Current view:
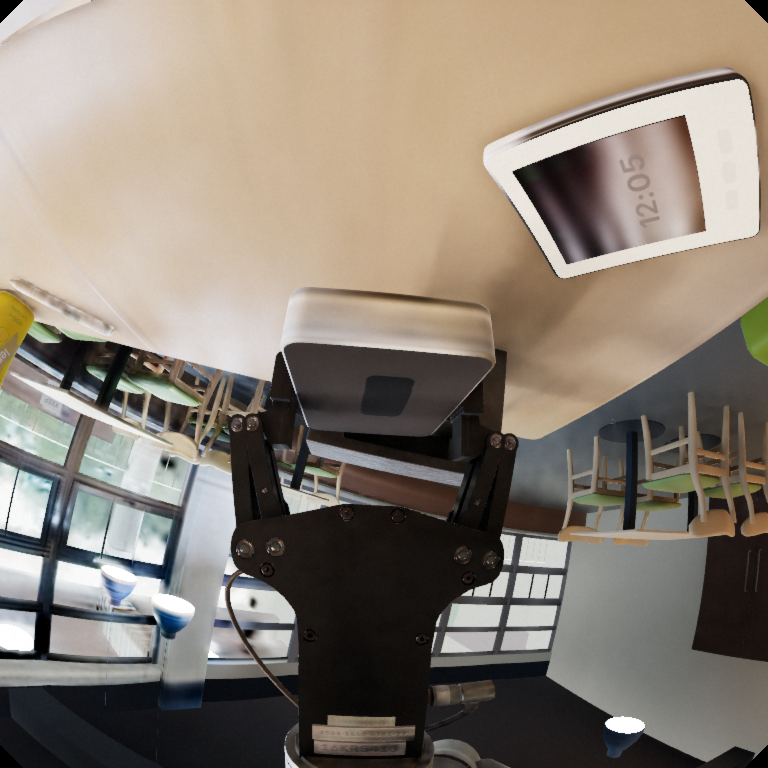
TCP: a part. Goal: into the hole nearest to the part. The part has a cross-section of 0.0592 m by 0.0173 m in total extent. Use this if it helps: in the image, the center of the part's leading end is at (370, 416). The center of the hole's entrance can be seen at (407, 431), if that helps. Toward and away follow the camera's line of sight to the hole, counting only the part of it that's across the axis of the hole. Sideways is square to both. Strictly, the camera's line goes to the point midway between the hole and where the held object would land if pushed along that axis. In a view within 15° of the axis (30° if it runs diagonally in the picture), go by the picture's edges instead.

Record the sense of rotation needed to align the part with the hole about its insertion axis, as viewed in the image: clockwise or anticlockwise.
clockwise
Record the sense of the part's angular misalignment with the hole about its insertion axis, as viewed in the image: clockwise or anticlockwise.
anticlockwise
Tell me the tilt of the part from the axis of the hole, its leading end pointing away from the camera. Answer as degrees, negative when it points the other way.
0
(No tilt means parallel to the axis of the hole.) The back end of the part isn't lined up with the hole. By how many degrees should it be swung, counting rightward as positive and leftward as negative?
+2°
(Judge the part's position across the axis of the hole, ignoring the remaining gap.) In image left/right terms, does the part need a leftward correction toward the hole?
No
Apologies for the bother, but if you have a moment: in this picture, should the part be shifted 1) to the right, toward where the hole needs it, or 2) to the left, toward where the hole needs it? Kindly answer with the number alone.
1
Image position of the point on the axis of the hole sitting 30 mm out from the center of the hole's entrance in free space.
(421, 414)
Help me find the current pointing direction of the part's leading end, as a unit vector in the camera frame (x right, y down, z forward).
[-0.11, 0.37, 0.92]
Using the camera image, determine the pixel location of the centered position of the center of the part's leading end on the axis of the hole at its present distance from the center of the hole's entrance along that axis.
(408, 429)
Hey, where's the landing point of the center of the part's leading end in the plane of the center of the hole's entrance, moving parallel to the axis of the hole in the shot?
(369, 418)
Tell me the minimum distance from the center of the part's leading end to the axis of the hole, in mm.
20
